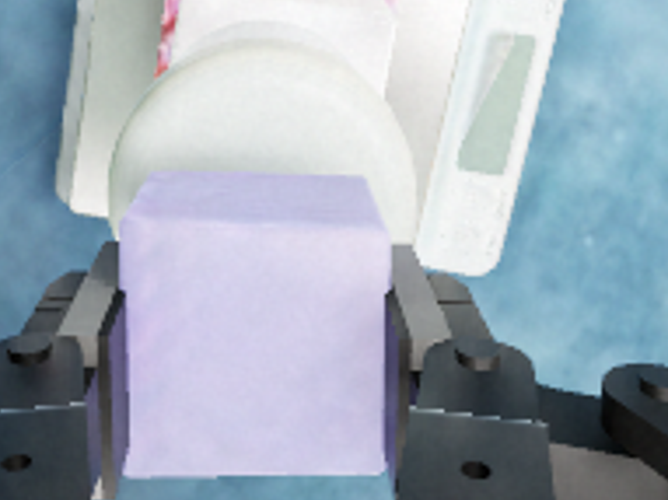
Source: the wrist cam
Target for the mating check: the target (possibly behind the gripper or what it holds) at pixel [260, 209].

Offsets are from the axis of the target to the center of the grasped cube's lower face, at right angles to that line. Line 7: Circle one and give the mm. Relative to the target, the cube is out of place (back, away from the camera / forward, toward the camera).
Back, away from the camera, 9.9 mm

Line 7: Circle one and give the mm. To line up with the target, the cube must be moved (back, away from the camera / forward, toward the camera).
Forward, toward the camera, 9.9 mm

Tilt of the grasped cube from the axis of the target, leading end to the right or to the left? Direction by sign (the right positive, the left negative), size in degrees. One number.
0.2

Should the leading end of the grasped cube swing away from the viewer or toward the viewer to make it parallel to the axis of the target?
Toward

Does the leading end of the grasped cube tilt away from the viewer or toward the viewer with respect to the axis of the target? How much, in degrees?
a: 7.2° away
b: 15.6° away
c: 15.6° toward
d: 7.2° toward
a

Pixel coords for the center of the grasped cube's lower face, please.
(258,270)

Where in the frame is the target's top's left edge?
(118,205)

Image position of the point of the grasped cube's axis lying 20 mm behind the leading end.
(257,313)

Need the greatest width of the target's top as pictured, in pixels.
285

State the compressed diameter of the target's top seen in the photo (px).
265

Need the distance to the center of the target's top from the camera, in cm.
17.0 cm

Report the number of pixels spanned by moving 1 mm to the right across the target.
5.8

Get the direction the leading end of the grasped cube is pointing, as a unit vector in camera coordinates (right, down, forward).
[0.04, -0.11, 0.99]

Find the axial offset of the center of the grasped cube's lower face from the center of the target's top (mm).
3.1

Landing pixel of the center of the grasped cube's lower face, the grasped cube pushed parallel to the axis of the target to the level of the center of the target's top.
(258,262)

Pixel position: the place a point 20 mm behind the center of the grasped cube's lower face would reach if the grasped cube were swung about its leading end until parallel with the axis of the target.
(257,328)
